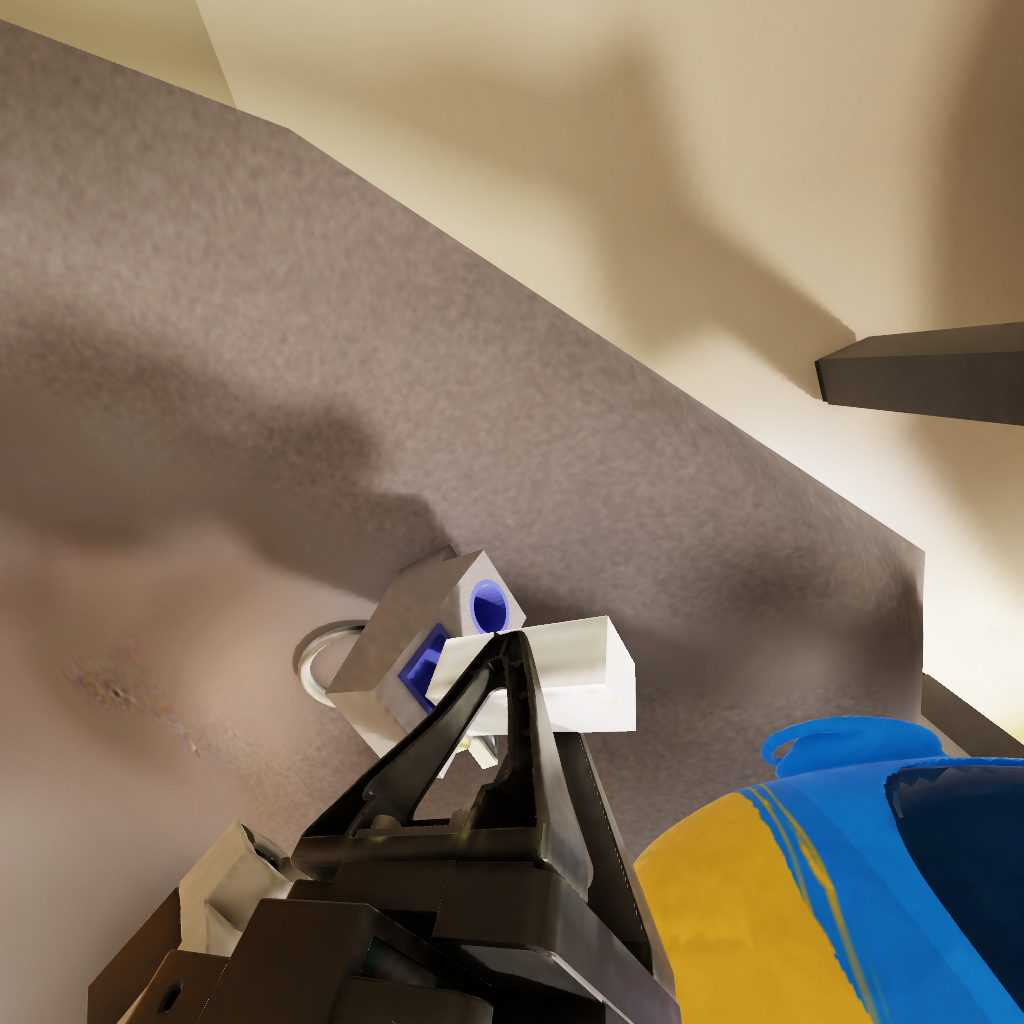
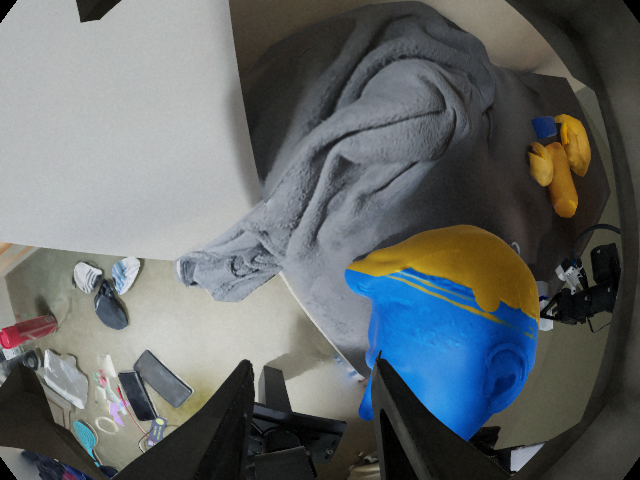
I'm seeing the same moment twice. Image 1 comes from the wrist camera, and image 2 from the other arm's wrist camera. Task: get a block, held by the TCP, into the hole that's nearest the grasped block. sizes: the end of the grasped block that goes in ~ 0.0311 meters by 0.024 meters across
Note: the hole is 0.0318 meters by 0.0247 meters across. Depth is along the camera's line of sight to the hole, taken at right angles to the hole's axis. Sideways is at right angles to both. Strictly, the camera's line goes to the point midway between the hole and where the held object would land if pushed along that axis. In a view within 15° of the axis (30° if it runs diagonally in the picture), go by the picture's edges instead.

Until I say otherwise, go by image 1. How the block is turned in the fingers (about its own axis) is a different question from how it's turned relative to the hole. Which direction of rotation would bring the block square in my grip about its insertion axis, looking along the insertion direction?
Clockwise

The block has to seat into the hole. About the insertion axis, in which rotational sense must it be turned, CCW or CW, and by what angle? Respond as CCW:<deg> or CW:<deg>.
CW:13

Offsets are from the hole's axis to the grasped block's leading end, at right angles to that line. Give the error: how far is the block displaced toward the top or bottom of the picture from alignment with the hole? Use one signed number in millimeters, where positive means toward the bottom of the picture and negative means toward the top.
+2.4 mm

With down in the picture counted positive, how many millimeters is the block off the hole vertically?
2.4 mm

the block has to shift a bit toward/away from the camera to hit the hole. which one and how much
away, 4.8 mm

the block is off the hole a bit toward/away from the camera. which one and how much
toward, 4.8 mm

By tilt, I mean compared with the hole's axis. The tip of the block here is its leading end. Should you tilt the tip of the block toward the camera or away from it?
away
